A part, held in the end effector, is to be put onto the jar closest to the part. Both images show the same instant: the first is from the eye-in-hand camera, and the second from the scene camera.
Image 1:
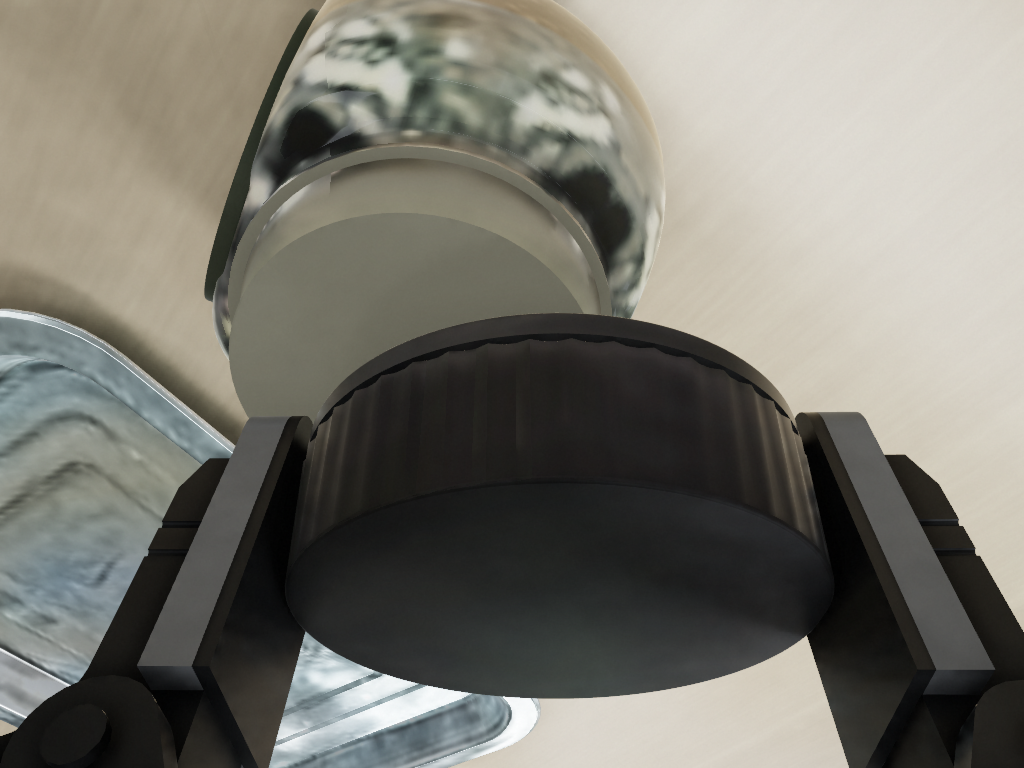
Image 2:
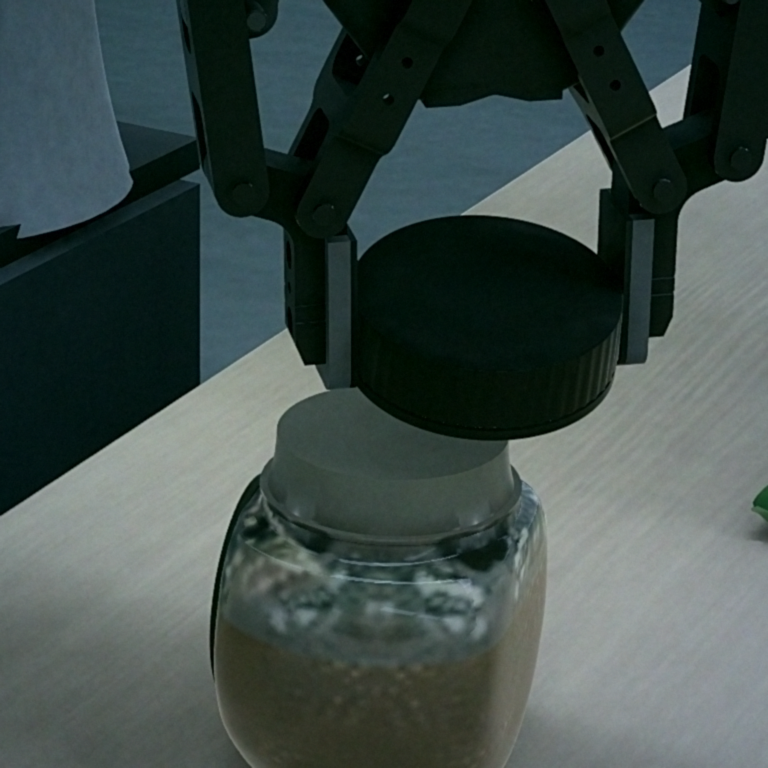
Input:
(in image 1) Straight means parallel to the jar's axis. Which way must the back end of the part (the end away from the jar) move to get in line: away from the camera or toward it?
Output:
Toward it
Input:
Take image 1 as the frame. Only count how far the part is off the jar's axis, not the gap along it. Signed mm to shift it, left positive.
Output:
20 mm
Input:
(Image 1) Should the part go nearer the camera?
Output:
Yes
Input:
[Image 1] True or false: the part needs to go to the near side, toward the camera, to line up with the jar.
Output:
True
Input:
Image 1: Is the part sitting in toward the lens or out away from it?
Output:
out
